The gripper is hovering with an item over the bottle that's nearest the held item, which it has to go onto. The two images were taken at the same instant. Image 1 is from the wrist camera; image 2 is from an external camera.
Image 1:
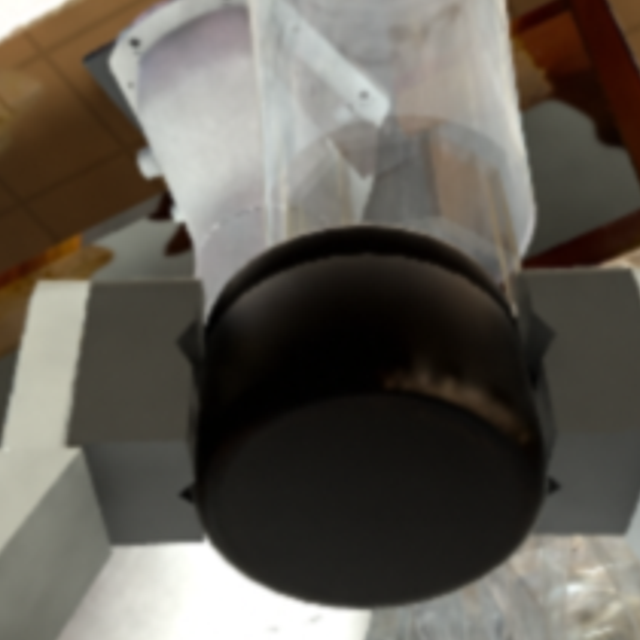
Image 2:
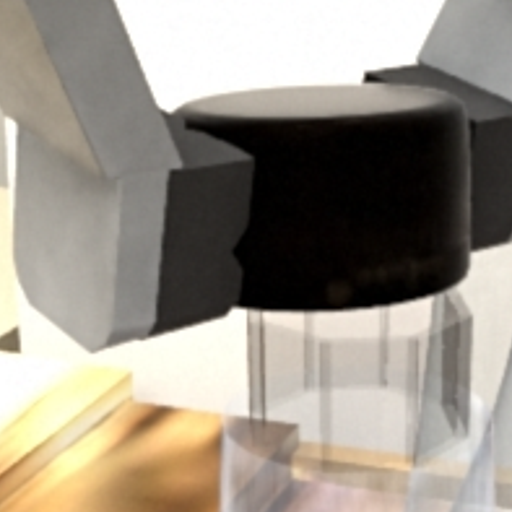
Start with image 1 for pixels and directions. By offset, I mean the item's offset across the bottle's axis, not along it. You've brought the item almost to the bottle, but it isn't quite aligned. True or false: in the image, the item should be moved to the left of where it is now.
False
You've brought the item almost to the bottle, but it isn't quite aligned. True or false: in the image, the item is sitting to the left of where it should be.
True
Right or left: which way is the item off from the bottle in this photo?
It's off to the left.
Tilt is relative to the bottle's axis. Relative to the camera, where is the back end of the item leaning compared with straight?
Toward the camera
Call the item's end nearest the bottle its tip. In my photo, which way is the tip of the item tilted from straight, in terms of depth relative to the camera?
Away from the camera
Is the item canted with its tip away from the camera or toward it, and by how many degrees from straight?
Tip away from the camera, 3°
